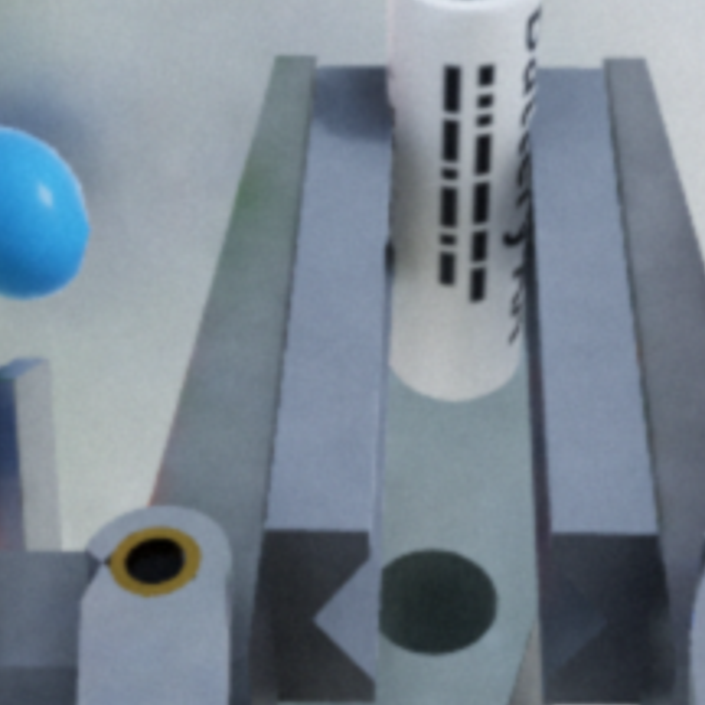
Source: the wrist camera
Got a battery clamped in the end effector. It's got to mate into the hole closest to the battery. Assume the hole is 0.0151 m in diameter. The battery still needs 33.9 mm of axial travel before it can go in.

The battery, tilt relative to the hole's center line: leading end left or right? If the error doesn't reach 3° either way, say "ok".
ok
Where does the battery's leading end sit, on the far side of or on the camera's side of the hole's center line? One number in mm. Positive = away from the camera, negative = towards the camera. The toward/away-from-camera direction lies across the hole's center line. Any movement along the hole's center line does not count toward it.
4.8
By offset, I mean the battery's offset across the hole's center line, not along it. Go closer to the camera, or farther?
Closer.
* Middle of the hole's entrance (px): (433, 600)
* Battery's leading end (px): (453, 364)
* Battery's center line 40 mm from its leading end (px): (462, 59)
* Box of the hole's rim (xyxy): [368, 549, 497, 654]
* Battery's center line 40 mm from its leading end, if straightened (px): (461, 60)
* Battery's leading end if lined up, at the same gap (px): (436, 396)
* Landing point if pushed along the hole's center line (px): (448, 568)
